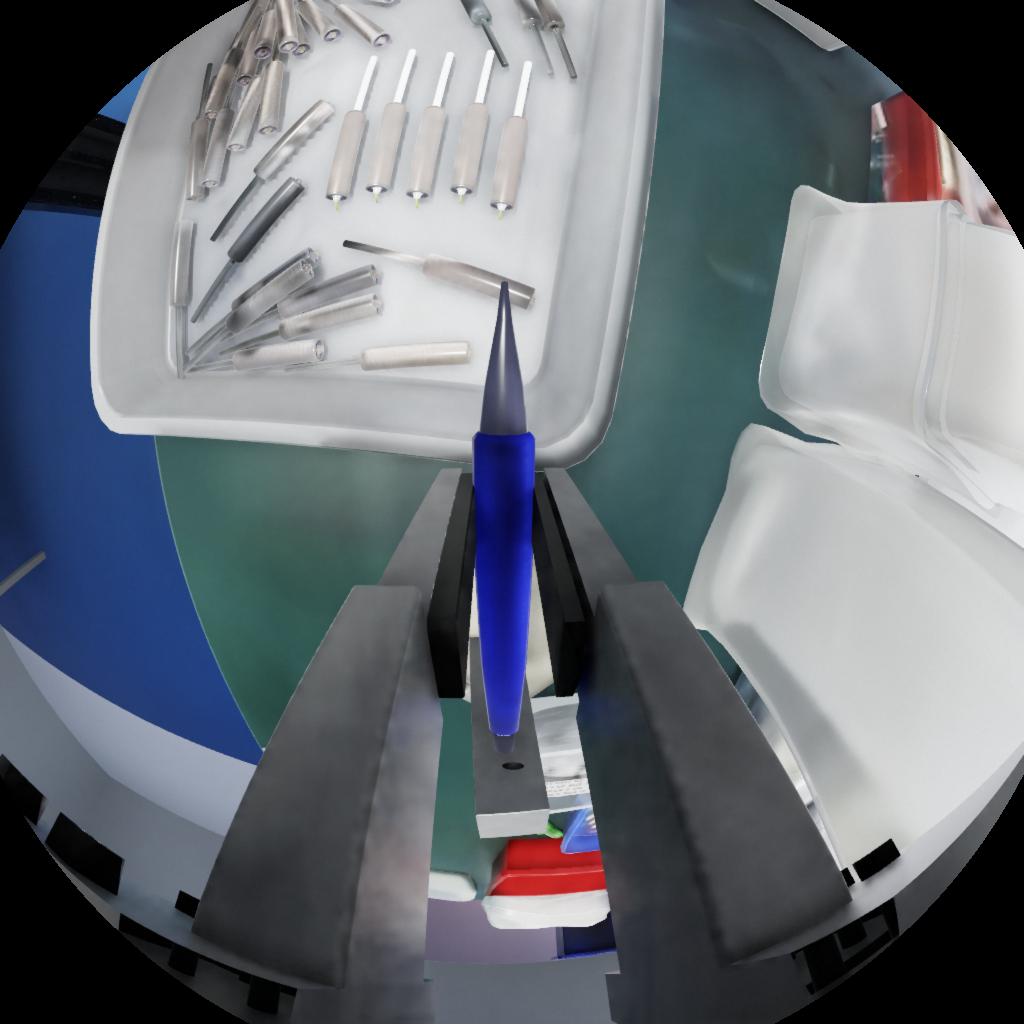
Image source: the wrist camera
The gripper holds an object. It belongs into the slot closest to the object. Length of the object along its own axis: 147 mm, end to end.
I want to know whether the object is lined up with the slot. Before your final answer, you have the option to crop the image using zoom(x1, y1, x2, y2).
zoom(440, 680, 540, 780)
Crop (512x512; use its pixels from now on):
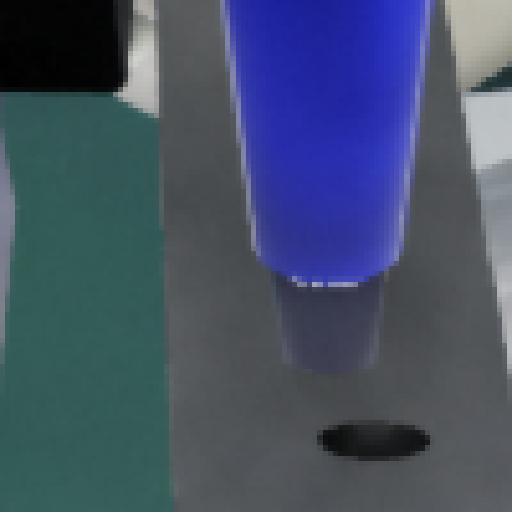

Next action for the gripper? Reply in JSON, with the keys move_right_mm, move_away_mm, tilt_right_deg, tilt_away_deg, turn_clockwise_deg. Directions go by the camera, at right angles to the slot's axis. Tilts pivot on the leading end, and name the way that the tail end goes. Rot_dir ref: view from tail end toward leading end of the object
{"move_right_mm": 3.3, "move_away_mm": -0.5, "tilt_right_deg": -1, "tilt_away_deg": 7, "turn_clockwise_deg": 0}
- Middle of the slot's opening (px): (374, 440)
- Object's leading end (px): (329, 368)
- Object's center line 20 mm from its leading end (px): (328, 252)
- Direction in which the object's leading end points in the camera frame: [-0.01, 0.85, 0.52]
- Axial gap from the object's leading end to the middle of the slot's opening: 10.7 mm
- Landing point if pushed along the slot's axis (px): (331, 435)
